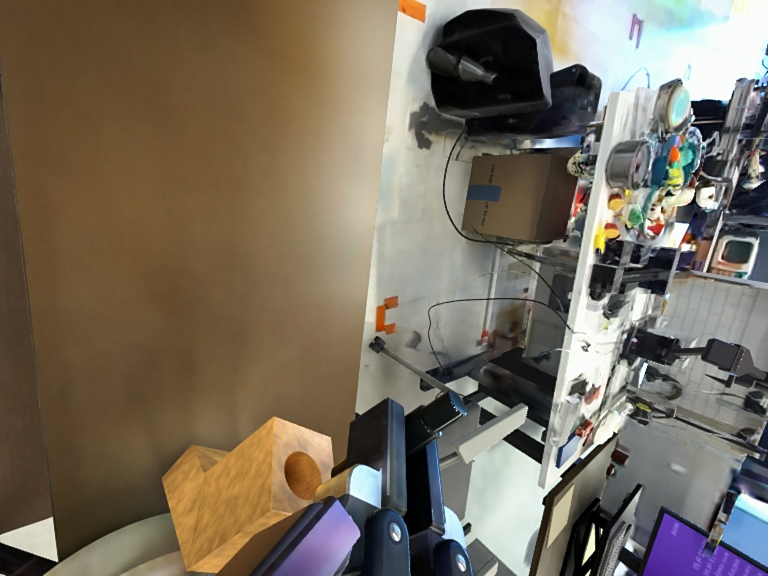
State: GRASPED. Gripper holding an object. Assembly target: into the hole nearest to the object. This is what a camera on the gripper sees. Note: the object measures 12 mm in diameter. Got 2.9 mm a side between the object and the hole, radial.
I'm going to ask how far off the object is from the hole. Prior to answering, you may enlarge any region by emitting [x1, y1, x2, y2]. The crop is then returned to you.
[240, 356, 460, 576]
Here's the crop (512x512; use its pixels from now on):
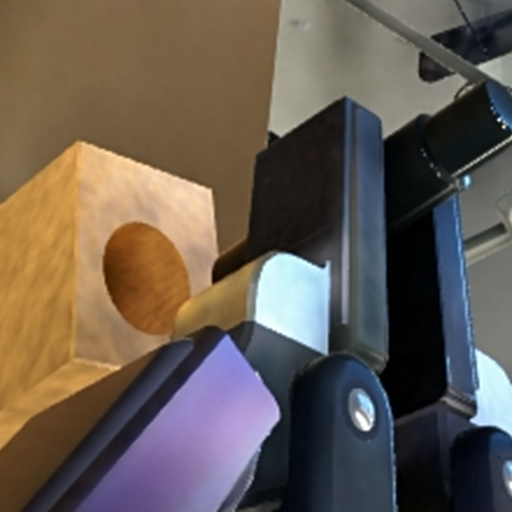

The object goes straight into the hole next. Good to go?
Not yet. Shift the object 1.0 cm up in the image and 0.8 cm towards the camera. Then guide it straight in.

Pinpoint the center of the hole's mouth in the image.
(148, 276)

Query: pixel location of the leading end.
(237, 289)

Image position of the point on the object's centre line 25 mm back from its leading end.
(348, 214)

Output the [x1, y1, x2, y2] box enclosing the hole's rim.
[103, 222, 190, 335]

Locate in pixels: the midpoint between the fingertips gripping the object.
(353, 156)

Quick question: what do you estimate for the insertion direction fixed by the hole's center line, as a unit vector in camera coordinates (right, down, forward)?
[-0.72, 0.63, 0.29]

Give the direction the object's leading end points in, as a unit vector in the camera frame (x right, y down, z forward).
[-0.72, 0.62, 0.31]

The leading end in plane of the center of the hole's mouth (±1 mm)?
no

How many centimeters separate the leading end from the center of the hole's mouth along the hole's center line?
0.7 cm

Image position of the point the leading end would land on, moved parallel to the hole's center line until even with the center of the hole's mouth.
(207, 310)

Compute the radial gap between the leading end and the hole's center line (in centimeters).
1.3
